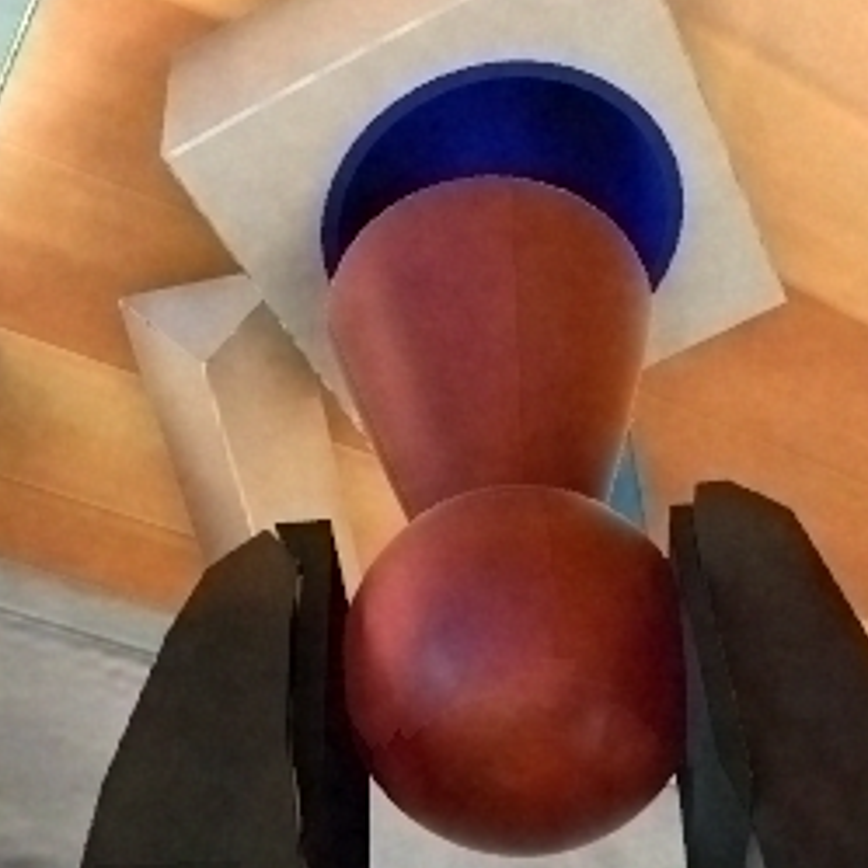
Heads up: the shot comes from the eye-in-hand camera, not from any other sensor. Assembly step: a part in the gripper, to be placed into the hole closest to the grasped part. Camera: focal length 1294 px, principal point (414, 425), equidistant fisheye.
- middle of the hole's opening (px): (506, 230)
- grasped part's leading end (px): (489, 317)
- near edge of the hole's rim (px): (459, 86)
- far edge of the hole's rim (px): (545, 356)
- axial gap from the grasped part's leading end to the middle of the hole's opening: 10 mm
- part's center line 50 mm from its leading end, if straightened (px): (580, 627)
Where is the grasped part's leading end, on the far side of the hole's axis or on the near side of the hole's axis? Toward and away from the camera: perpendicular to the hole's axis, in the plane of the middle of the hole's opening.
far side
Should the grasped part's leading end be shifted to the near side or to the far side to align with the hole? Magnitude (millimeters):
near side, 5 mm
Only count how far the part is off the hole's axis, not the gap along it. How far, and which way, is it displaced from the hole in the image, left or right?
5 mm left
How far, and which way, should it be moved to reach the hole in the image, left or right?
5 mm right
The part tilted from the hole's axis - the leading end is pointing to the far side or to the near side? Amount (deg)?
far side, 4°
